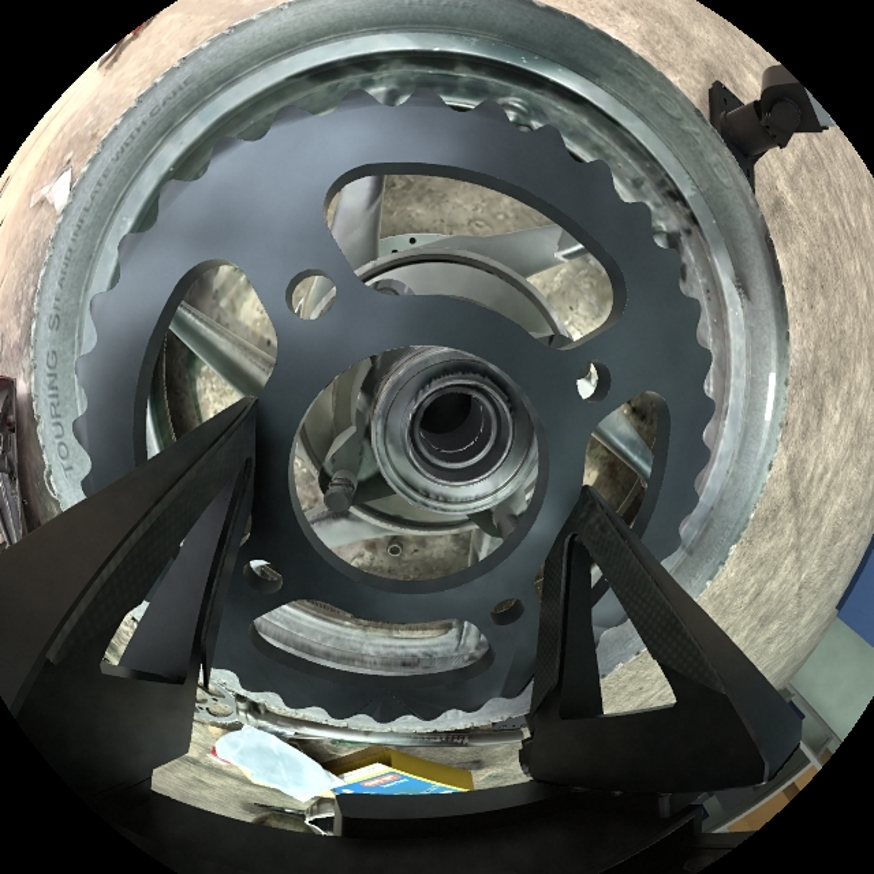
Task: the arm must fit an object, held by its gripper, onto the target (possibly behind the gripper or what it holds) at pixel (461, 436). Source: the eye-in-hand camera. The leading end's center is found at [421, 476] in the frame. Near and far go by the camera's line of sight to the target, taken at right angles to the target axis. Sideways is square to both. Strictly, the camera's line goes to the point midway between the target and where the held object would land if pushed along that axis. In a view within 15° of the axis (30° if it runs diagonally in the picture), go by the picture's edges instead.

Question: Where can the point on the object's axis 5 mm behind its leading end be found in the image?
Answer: [424, 484]
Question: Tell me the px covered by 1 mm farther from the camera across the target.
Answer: 3.1
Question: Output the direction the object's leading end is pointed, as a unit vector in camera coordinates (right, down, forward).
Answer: [-0.18, -0.23, 0.96]
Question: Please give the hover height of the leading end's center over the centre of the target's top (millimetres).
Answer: 26.8 mm
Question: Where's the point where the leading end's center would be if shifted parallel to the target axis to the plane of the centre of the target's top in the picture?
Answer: [416, 443]
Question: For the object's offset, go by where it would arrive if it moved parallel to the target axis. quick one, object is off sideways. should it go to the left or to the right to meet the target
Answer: to the right
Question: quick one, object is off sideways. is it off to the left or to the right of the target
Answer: to the left
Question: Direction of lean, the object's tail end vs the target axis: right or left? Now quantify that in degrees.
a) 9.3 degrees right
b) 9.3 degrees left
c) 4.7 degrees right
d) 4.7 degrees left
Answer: c
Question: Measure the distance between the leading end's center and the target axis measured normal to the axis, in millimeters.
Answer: 14.0 mm
